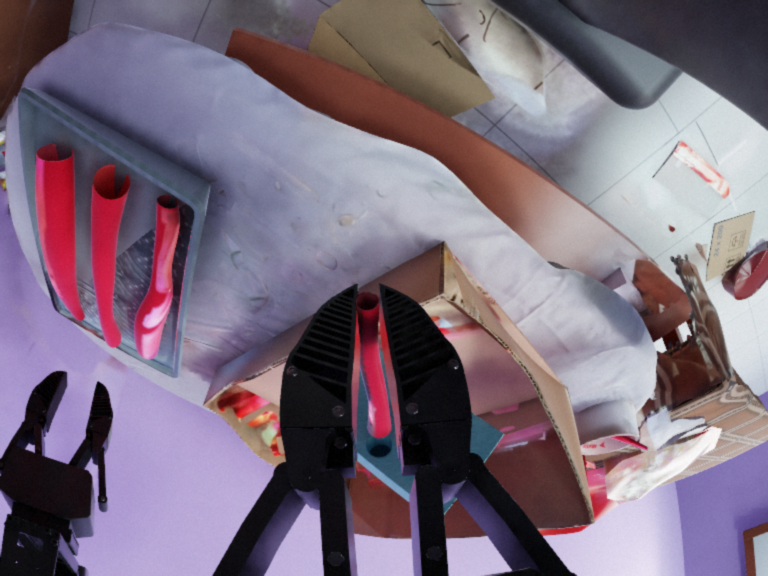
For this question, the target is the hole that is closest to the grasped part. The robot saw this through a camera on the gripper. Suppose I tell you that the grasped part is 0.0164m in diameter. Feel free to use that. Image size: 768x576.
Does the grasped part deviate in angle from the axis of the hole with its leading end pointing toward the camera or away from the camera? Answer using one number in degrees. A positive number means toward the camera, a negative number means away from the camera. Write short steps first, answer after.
If it were straight, the grasped part would be seen about 21° from end-on
It's seen about 21° from end-on
Its tail end leans 21 - 21 = 0°
So: 0
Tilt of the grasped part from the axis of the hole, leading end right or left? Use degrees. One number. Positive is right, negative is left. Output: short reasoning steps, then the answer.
Leading end at [379, 427]
50 mm back along its center line: [375, 396]
If it were straight, that would be at [375, 395]
The difference has a component of 0.6 px right
At about 1.77 px/mm, that's 0.6 / 1.77 = 0.3 mm
Its tail end leans asin(0.3 / 50) = 0° that way
So: 0
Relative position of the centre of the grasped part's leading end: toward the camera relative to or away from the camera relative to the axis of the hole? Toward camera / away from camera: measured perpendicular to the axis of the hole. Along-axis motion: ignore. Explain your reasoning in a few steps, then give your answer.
Leading end at [379, 427], hole at [379, 445]
Gap along the axis ≈ 10.7 mm
Pushed straight in, it lands at [380, 432]
Its miss has a component of 12.3 px away from the camera
Scale that way ≈ 1.31 px/mm
Offset = 12.3 / 1.31 = 9.4 mm
So: away
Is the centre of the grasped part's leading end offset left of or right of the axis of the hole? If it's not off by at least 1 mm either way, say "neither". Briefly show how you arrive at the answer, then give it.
Leading end at [379, 427], hole at [379, 445]
Gap along the axis ≈ 10.7 mm
Pushed straight in, it lands at [380, 432]
Its miss has a component of 2.8 px right
Scale that way ≈ 1.43 px/mm
Offset = 2.8 / 1.43 = 2.0 mm
So: right
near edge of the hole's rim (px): [381, 457]
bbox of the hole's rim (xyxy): [366, 433, 392, 457]
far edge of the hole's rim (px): [377, 433]
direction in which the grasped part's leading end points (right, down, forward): [0.03, 0.67, 0.74]
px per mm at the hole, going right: 1.4
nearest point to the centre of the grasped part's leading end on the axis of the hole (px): [378, 440]
